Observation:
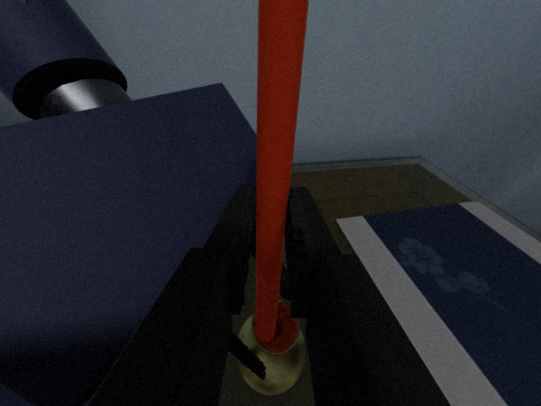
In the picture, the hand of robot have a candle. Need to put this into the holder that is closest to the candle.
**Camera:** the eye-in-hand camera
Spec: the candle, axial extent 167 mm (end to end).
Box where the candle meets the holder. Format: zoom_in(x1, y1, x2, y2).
zoom_in(180, 246, 340, 406)
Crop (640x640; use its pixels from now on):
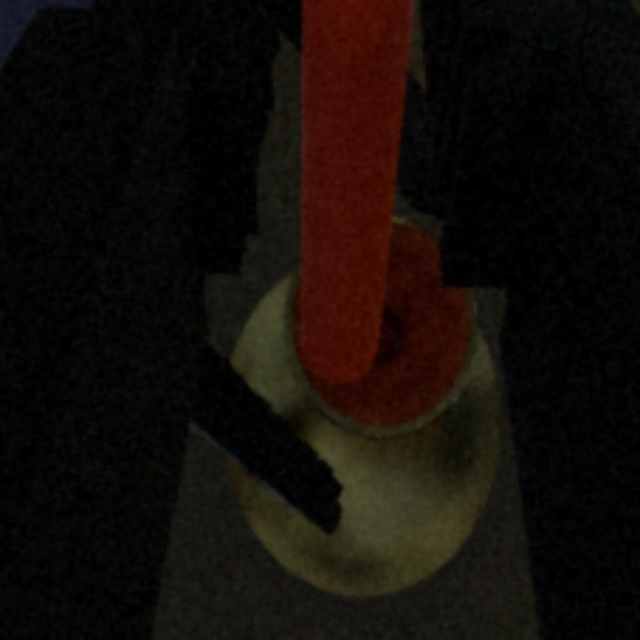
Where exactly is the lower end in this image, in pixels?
[339, 341]
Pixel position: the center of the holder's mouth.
[380, 314]
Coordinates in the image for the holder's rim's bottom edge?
[382, 422]
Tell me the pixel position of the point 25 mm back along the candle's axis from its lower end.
[344, 246]
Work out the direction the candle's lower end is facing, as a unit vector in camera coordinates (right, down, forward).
[-0.04, 0.85, 0.52]
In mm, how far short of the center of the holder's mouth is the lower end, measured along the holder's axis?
24.4 mm
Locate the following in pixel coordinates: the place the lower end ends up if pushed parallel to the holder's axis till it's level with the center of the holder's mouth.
[335, 381]
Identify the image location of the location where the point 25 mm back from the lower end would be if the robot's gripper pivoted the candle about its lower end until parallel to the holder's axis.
[345, 286]
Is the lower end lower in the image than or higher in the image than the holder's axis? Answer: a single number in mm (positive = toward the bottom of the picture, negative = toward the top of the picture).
9.9
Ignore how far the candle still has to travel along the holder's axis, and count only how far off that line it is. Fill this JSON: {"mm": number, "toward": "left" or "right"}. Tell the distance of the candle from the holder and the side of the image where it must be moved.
{"mm": 7.8, "toward": "right"}
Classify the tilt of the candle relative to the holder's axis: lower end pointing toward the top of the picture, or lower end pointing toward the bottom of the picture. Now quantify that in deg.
Down, 11°
